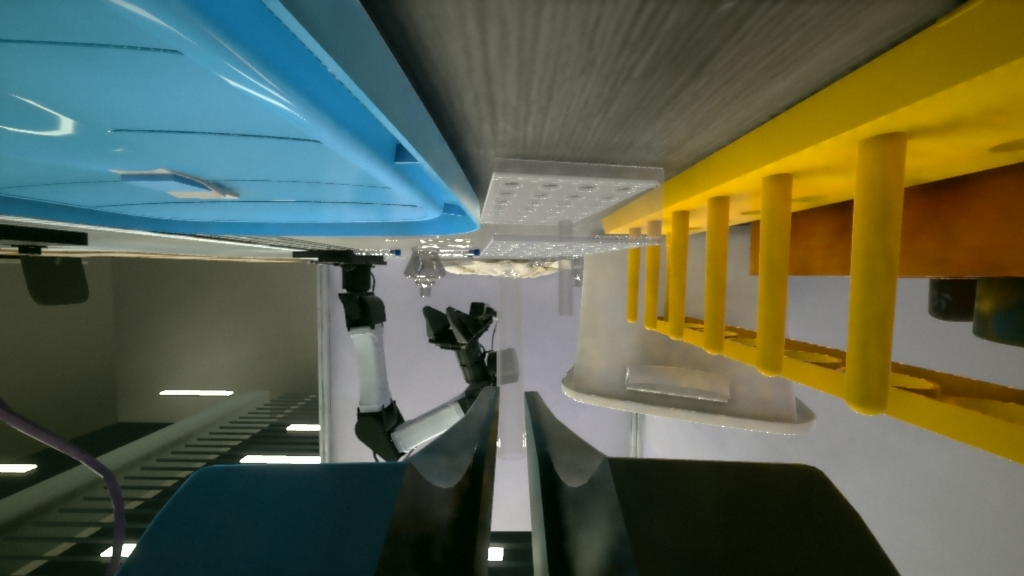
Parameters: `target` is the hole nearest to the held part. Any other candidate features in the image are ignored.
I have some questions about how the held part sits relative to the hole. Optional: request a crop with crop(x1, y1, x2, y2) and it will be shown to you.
crop(440, 220, 620, 400)
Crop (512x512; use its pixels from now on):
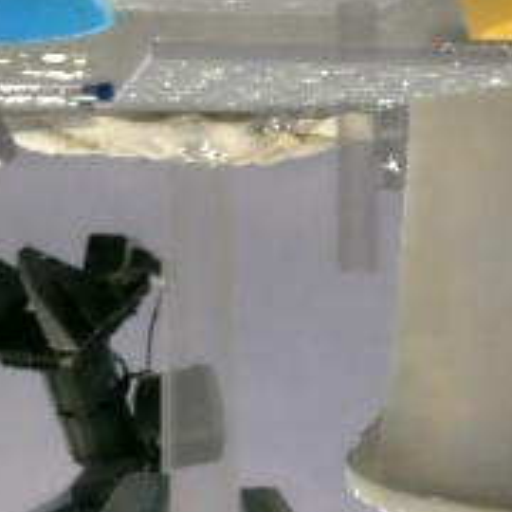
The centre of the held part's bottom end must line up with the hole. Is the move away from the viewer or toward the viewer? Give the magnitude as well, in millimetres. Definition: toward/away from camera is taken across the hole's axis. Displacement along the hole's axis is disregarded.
Can't tell exactly from this view: somewhere between 8.0 mm toward and 14.0 mm away. I'd look again from closer, or from another side.
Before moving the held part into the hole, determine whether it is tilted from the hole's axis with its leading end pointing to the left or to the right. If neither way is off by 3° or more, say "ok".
ok
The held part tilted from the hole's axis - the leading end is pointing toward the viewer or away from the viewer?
Away
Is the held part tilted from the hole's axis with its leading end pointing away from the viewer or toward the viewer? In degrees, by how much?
Away, 13°
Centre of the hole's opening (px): (201, 68)
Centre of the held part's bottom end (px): (200, 141)
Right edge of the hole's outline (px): (243, 69)
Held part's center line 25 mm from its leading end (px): (201, 299)
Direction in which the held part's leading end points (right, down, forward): [-0.01, -0.98, 0.18]
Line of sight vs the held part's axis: 76°
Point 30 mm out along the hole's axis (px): (200, 249)
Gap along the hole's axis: 12.1 mm
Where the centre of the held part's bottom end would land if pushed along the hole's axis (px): (200, 65)
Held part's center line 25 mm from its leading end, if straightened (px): (199, 297)
